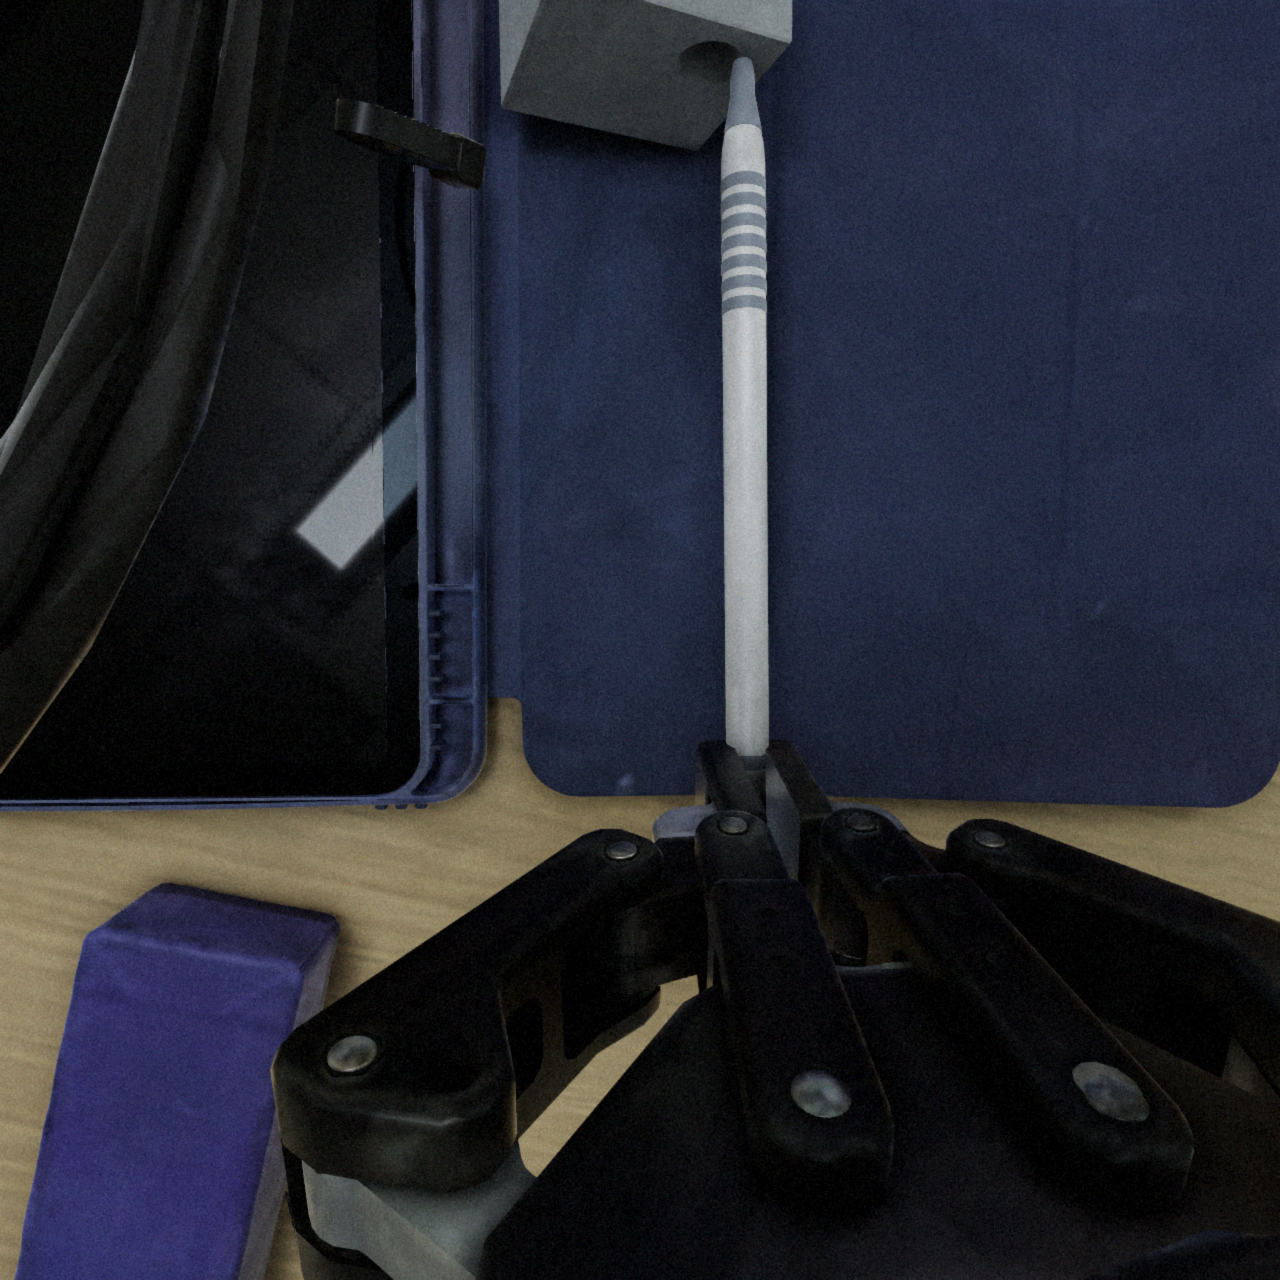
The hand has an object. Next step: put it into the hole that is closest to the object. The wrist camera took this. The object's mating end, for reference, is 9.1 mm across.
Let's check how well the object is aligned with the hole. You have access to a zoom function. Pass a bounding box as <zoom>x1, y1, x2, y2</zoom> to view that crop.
<zoom>640, 0, 870, 230</zoom>
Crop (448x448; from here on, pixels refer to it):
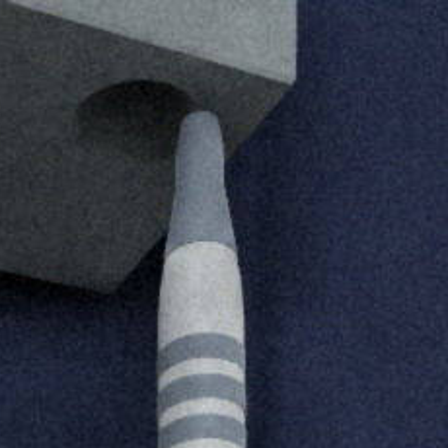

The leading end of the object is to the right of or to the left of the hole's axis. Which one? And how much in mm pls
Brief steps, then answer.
Leading end at [199, 118], hole at [135, 124]
Gap along the axis ≈ 2.0 mm
Pushed straight in, it lands at [199, 97]
Its miss has a component of 64.4 px to the right
Scale that way ≈ 9.64 px/mm
Offset = 64.4 / 9.64 = 6.7 mm
So: Right, 6.7 mm

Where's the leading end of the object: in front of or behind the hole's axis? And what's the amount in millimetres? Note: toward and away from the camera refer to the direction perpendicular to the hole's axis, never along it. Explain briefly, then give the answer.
Leading end at [199, 118], hole at [135, 124]
Gap along the axis ≈ 2.0 mm
Pushed straight in, it lands at [199, 97]
Its miss has a component of 21.6 px toward the viewer
Scale that way ≈ 6.33 px/mm
Offset = 21.6 / 6.33 = 3.4 mm
So: In front, 3.4 mm

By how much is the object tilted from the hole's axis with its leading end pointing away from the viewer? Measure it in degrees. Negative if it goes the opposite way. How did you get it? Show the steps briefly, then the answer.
If it were straight, the object would be seen about 58° from end-on
It's seen about 56° from end-on
Its back end leans 58 - 56 = 2° toward the viewer, so its leading end points away from the viewer
So: 2
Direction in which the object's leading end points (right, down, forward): [-0.02, -1.00, -0.04]
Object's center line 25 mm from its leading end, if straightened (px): [198, 369]
